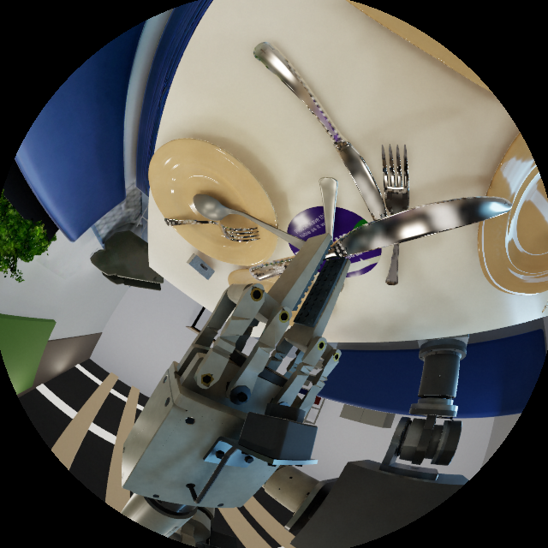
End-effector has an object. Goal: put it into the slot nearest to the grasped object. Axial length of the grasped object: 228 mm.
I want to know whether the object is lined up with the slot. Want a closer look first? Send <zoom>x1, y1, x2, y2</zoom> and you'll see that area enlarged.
<zoom>170, 200, 330, 360</zoom>
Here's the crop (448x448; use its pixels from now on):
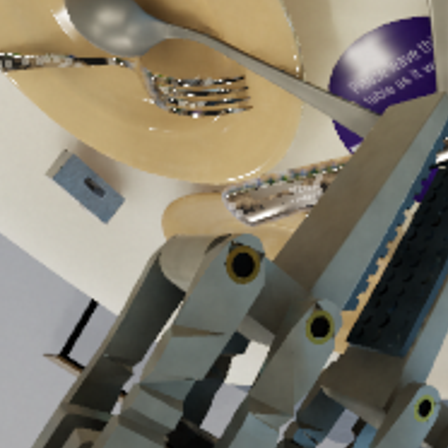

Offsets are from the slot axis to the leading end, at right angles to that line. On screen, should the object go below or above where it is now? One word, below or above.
below

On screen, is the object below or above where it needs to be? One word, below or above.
above

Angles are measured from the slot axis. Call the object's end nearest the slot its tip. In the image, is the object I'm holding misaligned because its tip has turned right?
No

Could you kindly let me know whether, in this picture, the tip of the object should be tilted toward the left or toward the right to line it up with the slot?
The tip should be tilted toward the right.

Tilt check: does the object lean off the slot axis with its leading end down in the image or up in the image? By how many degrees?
Down, 16 deg

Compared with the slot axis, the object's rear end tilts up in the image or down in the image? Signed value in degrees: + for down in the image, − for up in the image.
-16

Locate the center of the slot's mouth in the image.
(94, 187)

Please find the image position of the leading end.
(231, 209)

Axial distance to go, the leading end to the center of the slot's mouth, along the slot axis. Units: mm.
Unclear from nearly end-on: about 212 to 256 mm. A side view would settle it.

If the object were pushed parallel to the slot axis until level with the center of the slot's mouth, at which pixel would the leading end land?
(93, 172)
